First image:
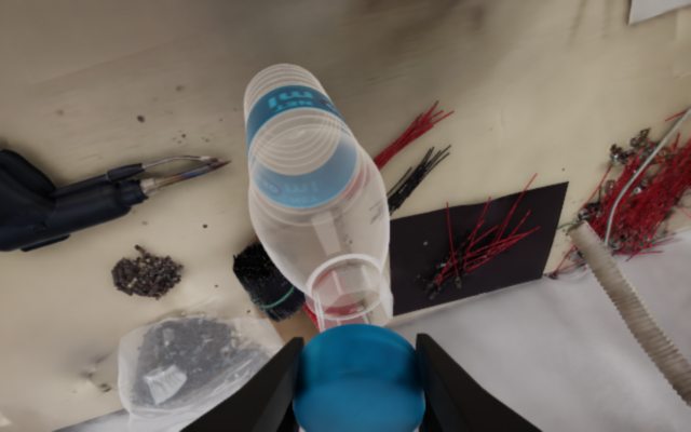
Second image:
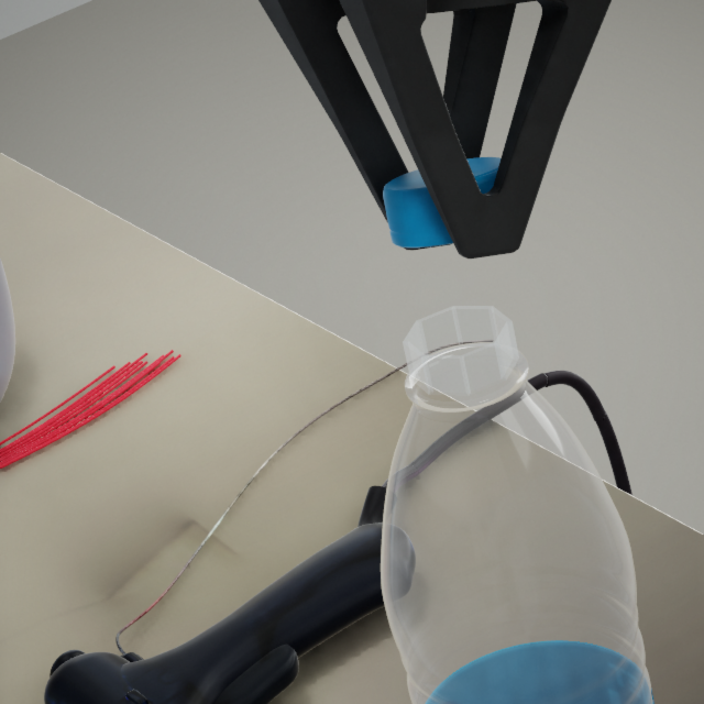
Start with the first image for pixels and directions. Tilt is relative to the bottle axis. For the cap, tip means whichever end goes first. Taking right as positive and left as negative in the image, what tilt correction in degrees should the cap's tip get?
-13°
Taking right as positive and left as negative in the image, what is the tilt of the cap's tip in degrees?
13°
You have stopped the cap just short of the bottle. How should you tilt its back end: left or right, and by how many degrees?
Right, 13°
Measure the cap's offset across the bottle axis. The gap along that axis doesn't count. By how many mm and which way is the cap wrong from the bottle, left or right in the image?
4.1 mm left
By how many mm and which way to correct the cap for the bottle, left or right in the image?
4.1 mm right
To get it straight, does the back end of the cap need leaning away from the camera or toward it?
Away from the camera
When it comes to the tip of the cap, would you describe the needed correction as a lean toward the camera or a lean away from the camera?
Toward
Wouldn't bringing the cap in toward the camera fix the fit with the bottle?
No
